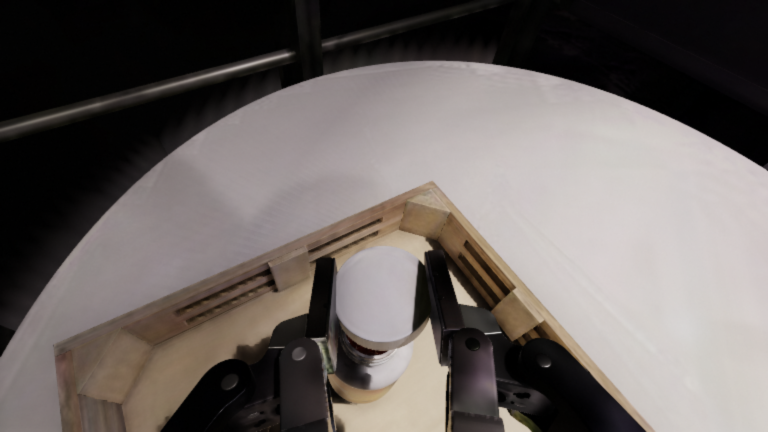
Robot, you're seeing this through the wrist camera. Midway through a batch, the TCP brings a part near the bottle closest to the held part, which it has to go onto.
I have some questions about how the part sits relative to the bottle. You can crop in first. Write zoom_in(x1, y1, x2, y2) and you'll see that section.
zoom_in(240, 220, 430, 410)
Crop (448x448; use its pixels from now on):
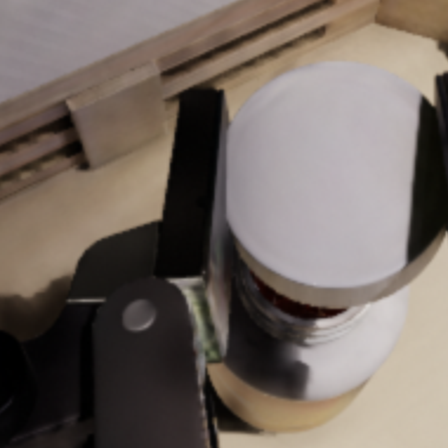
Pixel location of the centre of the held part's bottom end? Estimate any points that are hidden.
[338, 189]
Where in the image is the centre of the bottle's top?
[313, 250]
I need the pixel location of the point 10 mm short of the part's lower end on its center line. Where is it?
[336, 167]
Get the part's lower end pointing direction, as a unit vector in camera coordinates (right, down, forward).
[0.03, 0.58, 0.81]
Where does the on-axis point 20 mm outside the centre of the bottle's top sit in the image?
[320, 221]
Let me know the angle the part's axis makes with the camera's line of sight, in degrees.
21.3
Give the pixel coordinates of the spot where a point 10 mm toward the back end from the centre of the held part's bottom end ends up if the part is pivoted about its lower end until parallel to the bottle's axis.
[344, 167]
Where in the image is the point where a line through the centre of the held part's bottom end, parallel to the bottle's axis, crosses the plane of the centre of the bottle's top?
[311, 279]
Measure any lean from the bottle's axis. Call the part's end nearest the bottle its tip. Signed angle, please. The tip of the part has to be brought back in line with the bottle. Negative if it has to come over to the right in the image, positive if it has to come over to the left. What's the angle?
7.7°
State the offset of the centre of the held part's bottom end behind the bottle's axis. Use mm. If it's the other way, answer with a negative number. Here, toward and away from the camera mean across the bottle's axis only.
-6.5
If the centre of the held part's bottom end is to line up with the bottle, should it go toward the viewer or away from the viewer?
away
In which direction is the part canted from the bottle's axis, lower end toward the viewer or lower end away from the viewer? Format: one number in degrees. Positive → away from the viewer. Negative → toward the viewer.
2.4
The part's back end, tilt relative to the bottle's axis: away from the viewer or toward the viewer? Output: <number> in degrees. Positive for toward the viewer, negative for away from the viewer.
2.4
